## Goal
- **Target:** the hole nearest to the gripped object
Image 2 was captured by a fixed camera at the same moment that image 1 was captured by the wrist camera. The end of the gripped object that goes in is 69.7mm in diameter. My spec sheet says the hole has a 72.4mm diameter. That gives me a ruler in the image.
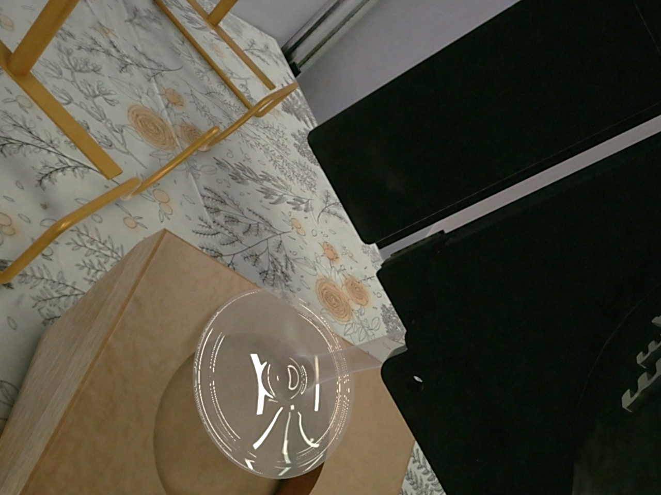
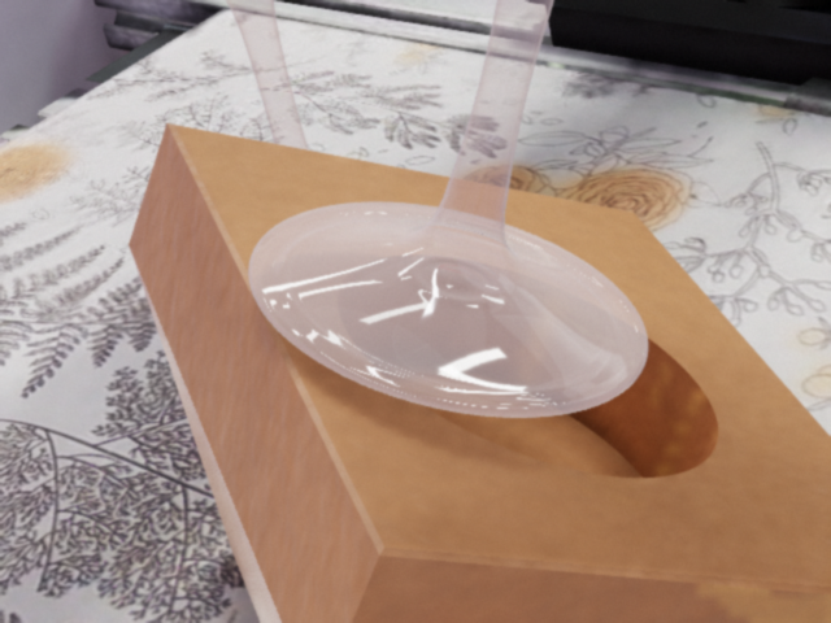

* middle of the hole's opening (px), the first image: [248, 431]
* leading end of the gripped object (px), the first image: [277, 379]
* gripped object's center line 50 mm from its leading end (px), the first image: [363, 356]
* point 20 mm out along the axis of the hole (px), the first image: [275, 433]
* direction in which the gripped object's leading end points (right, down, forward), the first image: [-0.60, 0.29, 0.74]
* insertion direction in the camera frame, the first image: [-0.56, 0.18, 0.81]
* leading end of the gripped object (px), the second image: [448, 307]
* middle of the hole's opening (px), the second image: [529, 358]
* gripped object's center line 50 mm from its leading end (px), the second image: [517, 37]
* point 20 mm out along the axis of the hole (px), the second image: [571, 261]
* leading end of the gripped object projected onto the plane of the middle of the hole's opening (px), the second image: [432, 346]
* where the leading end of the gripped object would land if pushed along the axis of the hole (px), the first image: [267, 380]
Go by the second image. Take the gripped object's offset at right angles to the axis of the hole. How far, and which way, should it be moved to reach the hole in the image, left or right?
17 mm right
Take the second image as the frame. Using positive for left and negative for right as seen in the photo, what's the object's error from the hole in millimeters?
+17 mm
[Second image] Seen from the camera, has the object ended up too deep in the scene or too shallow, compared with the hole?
Too shallow
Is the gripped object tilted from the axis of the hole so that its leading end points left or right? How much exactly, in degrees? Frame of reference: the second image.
right, 7°
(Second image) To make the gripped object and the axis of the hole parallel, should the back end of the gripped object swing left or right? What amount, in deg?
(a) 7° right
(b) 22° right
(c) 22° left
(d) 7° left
a
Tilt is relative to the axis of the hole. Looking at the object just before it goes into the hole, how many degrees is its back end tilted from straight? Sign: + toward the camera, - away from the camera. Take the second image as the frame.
+4°
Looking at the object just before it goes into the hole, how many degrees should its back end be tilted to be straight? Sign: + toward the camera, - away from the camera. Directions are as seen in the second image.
-4°
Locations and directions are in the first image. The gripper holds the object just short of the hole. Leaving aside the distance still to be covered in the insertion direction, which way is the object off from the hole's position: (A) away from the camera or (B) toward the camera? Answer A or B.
A
